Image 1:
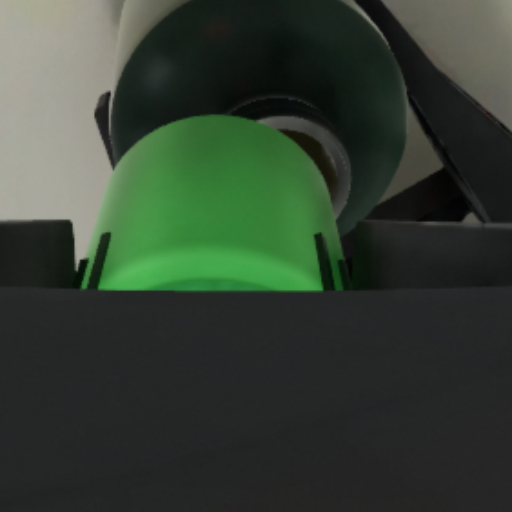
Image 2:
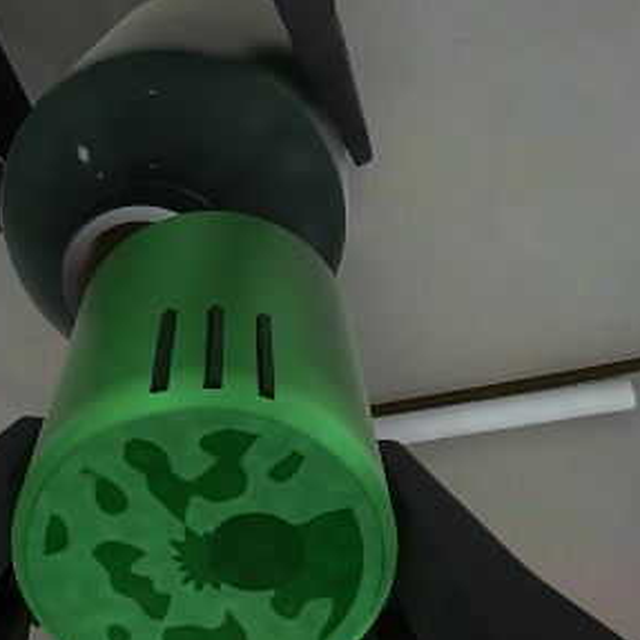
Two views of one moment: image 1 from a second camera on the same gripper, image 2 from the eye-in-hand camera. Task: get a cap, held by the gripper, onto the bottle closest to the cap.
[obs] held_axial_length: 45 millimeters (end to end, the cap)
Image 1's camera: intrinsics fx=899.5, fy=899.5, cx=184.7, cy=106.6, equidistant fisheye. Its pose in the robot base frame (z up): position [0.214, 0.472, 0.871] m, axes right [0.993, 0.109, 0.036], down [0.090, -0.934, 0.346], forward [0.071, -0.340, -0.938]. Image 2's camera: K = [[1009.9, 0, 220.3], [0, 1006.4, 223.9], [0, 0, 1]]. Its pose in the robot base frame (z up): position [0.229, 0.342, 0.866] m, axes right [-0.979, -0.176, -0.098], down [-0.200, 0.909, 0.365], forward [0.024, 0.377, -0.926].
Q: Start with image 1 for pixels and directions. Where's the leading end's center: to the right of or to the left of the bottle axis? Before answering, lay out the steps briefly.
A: Leading end at (216, 222), bottle at (279, 187)
Gap along the axis ≈ 12.3 mm
Pushed straight on, it lands at (211, 188)
Its miss has a component of 67.0 px left
Scale that way ≈ 5.87 px/mm
Offset = 67.0 / 5.87 = 11.4 mm
Answer: left
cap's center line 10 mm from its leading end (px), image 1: (215, 253)
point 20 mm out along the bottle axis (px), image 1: (297, 243)
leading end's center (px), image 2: (214, 335)
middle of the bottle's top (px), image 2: (144, 288)
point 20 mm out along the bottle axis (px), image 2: (118, 353)
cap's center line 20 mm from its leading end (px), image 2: (210, 416)
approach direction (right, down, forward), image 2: [0.10, -0.37, 0.93]
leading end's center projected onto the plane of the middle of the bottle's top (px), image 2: (223, 296)
